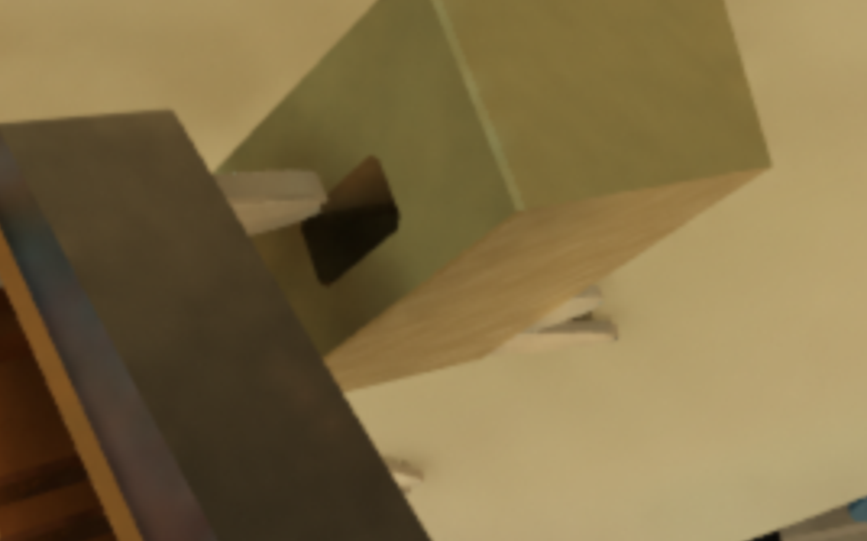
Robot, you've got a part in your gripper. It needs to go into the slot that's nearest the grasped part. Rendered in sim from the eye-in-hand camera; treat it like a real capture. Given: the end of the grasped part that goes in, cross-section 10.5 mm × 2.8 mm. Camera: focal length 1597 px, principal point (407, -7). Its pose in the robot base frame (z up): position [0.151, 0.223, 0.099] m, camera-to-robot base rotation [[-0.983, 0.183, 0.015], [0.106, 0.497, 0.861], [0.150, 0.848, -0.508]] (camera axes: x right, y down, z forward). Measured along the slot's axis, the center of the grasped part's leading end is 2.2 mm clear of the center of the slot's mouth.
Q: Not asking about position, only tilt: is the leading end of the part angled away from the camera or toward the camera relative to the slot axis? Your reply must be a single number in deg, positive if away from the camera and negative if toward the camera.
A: +12

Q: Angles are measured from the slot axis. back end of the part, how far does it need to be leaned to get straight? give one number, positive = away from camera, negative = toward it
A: +12°

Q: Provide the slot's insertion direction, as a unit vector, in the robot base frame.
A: [-0.78, 0.58, -0.23]

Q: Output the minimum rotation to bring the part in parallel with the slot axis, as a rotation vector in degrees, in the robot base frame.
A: [1, 5, 11]

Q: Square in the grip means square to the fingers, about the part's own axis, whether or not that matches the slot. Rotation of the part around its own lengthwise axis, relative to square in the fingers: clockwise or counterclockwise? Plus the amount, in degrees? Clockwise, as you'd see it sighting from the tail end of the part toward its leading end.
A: 6° clockwise

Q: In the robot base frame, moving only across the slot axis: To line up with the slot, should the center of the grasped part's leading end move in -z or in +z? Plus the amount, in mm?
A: 2.8 mm +z

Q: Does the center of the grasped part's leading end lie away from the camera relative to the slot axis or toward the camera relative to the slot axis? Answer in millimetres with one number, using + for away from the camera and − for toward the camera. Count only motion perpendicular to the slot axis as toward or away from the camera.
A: +0.7

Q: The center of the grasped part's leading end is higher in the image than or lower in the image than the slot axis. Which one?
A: Higher
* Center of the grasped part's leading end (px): (318, 194)
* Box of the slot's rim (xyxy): [297, 149, 403, 291]
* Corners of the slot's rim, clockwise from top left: (297, 220), (375, 149), (403, 224), (322, 291)
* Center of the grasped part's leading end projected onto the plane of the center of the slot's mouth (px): (339, 191)
